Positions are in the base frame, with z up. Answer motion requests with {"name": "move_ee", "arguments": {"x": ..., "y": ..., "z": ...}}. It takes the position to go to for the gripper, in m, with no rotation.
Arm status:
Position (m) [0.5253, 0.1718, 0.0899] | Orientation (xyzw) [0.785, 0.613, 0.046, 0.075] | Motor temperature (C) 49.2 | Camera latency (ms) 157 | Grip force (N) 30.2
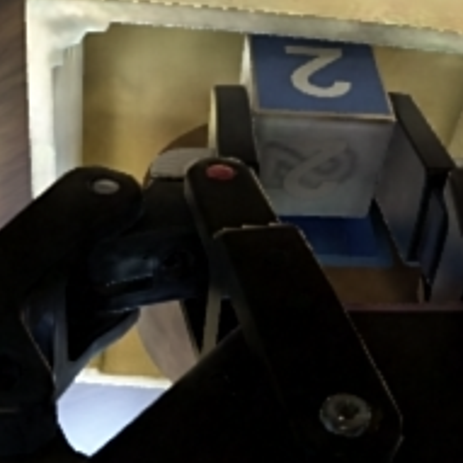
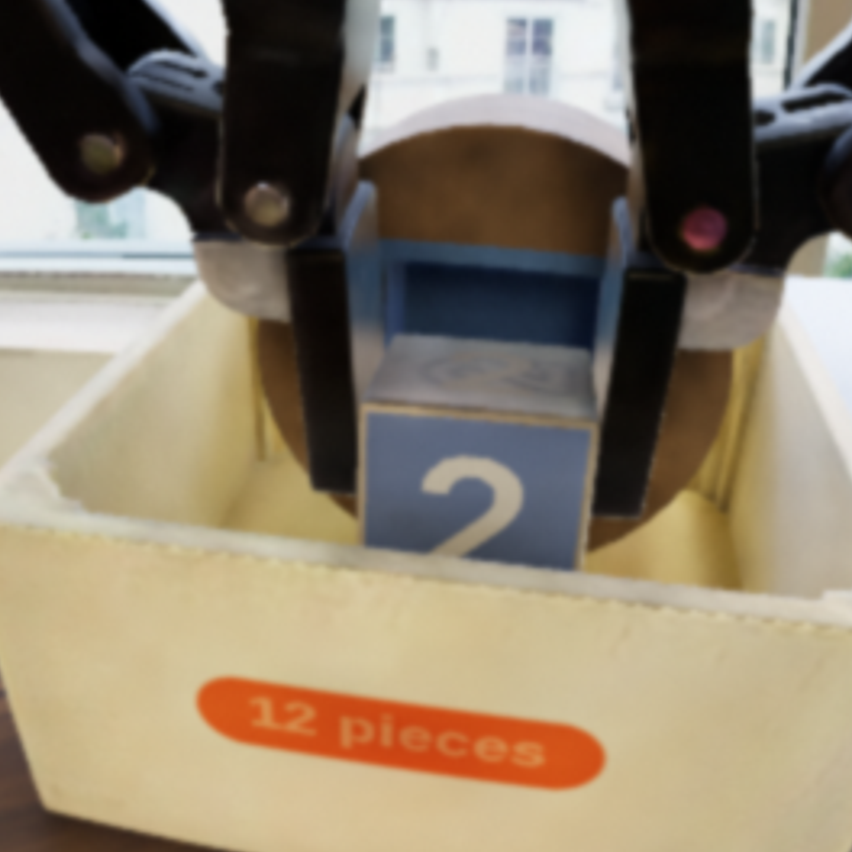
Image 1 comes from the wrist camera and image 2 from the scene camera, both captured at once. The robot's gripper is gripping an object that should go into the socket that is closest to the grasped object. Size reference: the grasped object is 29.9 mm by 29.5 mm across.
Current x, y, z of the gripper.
[0.5253, 0.1718, 0.0899]
